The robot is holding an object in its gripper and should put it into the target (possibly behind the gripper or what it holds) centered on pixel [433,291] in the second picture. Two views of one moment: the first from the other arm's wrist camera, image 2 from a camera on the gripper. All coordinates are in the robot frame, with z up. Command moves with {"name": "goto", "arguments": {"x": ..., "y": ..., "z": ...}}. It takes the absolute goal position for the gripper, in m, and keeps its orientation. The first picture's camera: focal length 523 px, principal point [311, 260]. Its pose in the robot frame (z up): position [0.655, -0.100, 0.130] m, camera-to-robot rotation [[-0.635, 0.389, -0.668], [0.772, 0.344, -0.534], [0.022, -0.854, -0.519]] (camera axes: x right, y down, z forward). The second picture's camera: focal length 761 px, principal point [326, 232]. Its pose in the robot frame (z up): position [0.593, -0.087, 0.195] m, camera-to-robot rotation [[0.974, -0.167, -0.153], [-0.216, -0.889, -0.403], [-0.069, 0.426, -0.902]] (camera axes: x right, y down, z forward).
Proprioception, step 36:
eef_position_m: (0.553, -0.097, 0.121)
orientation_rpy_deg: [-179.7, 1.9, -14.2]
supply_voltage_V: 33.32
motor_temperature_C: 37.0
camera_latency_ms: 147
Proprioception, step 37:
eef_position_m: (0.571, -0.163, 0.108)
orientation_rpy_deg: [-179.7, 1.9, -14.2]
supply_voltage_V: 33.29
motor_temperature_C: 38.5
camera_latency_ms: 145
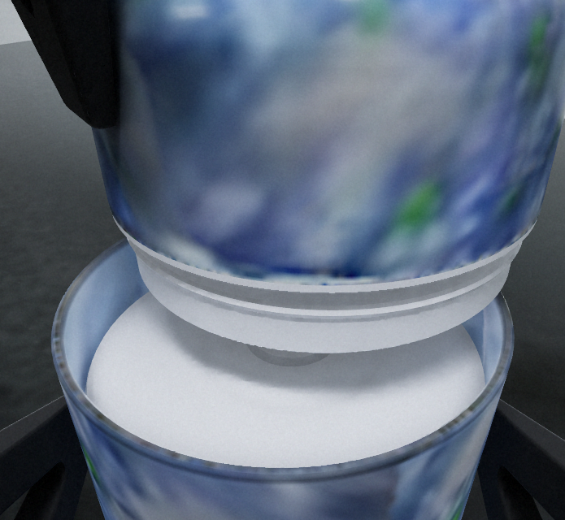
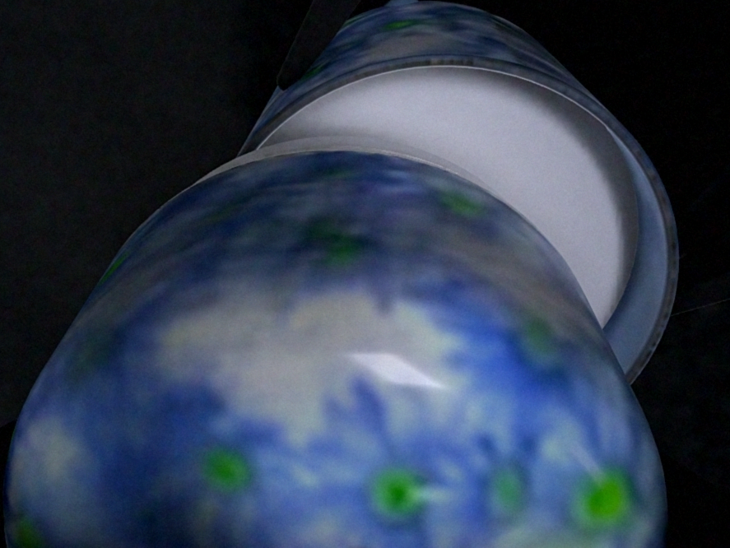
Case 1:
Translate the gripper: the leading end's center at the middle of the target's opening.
{"name": "goto", "arguments": {"x": 0.590, "y": -0.157, "z": 0.106}}
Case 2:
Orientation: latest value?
[-179.7, 1.9, -14.2]
